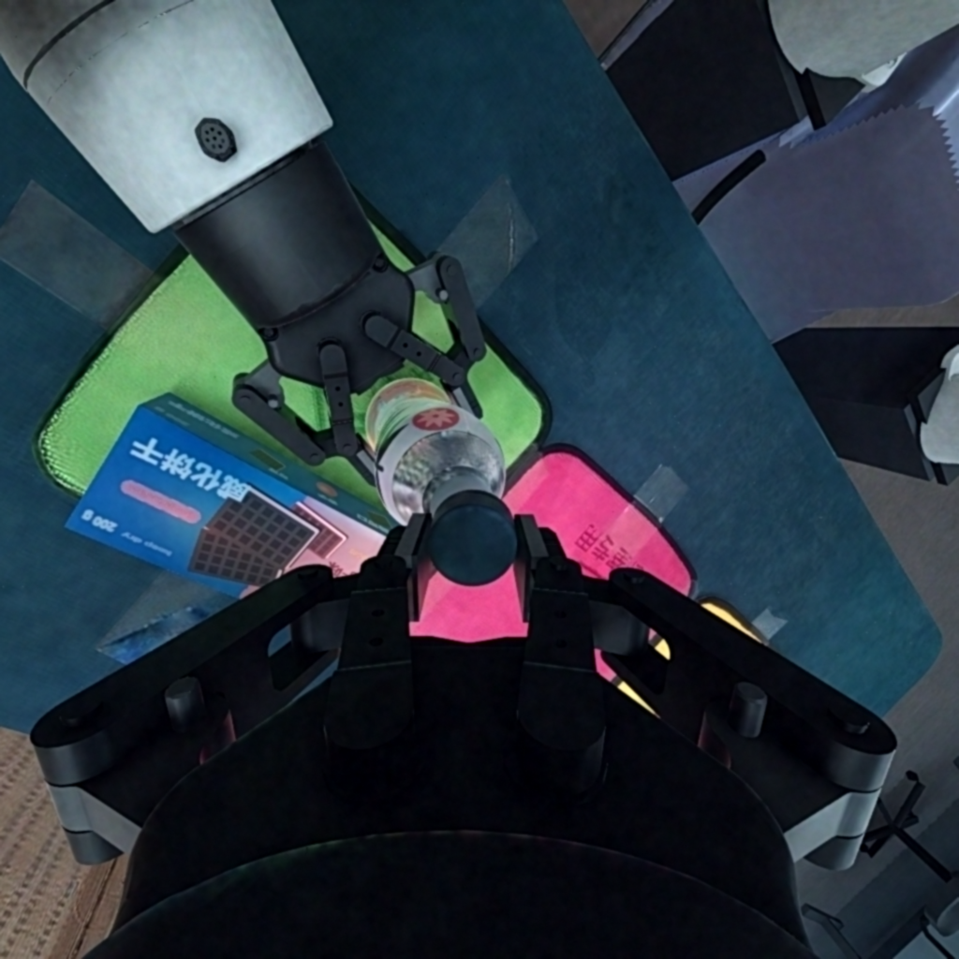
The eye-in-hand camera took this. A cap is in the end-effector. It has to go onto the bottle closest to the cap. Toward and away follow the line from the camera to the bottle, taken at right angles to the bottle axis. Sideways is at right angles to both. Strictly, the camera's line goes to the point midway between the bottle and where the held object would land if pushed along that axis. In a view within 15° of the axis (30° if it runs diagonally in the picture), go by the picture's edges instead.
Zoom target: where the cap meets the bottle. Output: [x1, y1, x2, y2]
[420, 450, 550, 580]
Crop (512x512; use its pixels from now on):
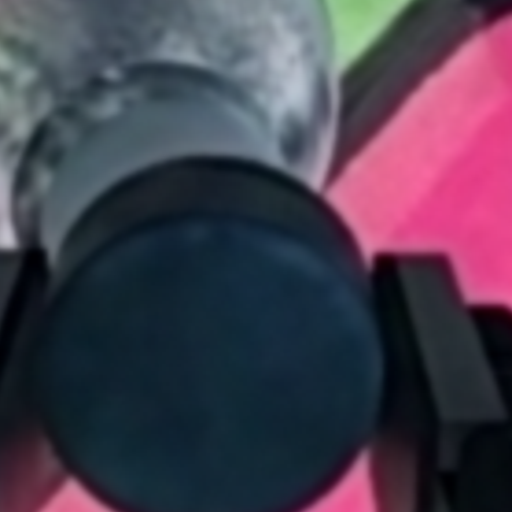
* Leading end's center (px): (210, 310)
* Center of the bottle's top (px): (200, 275)
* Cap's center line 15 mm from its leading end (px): (208, 374)
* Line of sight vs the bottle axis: 28 deg
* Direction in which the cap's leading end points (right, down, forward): [0.00, -0.26, 0.97]
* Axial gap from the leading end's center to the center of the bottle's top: 5 mm
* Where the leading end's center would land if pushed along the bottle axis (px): (197, 290)
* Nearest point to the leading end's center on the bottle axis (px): (212, 296)
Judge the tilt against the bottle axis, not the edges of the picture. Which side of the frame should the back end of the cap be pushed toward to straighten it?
Right
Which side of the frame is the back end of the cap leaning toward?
Left
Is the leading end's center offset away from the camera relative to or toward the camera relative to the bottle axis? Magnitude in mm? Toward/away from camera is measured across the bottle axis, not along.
Away, 1 mm
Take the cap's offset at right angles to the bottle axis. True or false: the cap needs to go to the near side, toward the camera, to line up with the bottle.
True
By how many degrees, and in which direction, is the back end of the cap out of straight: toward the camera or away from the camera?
11°, toward the camera
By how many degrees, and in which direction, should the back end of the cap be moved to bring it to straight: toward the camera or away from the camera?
11°, away from the camera
